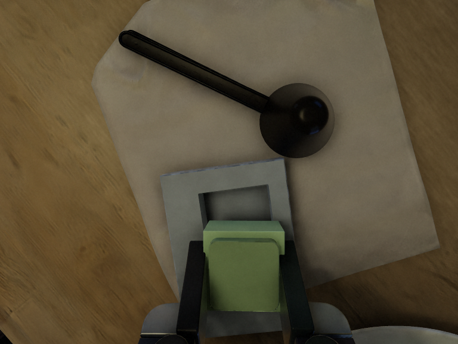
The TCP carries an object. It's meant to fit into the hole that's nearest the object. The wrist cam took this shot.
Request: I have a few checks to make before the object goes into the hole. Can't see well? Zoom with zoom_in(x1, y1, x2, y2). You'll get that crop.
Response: zoom_in(140, 114, 370, 344)
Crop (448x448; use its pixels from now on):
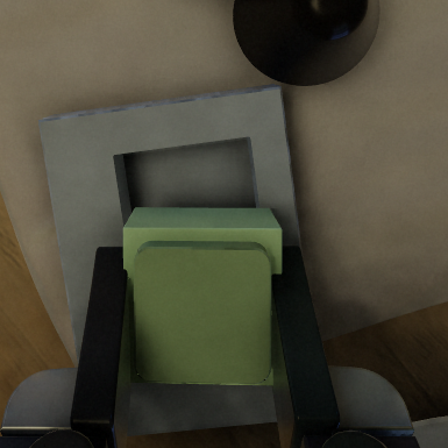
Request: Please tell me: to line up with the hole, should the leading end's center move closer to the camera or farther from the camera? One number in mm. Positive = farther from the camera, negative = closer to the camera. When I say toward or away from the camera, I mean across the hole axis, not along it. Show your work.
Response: Leading end at (202, 274), hole at (190, 213)
Gap along the axis ≈ 4.4 mm
Pushed straight in, it lands at (202, 267)
Its miss has a component of 53.5 px farther from the camera
Scale that way ≈ 4.02 px/mm
Offset = 53.5 / 4.02 = 13.3 mm
Answer: -13.3
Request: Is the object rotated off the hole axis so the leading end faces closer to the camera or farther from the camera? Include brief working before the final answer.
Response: Leading end at (202, 274)
20 mm back along its center line: (202, 307)
If it were straight, that would be at (201, 313)
The difference has a component of 5.5 px closer to the camera
At about 4.83 px/mm, that's 5.5 / 4.83 = 1.1 mm
Its back end leans asin(1.1 / 20) = 3° that way, so its leading end points farther from the camera
Answer: farther
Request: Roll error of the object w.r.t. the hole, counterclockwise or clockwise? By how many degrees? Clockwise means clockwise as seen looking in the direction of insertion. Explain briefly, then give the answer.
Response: Across its leading end, its midline runs from (134, 273) to (270, 275)
Matched to the hole, that would run from (135, 282) to (269, 266)
So it's rolled about 8° clockwise
Answer: clockwise, 8°
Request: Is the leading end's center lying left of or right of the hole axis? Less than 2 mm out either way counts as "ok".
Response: right
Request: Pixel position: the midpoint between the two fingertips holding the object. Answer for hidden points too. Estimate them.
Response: (200, 272)
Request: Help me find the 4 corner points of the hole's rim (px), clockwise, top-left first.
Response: (112, 154), (250, 136), (268, 272), (133, 287)
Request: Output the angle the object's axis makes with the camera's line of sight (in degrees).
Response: 18°
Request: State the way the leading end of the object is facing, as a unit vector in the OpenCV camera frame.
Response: [0.05, -0.03, 1.00]
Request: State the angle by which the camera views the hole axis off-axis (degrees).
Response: 16°
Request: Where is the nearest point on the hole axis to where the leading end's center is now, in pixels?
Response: (190, 218)
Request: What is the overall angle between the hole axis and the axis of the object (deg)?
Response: 3°
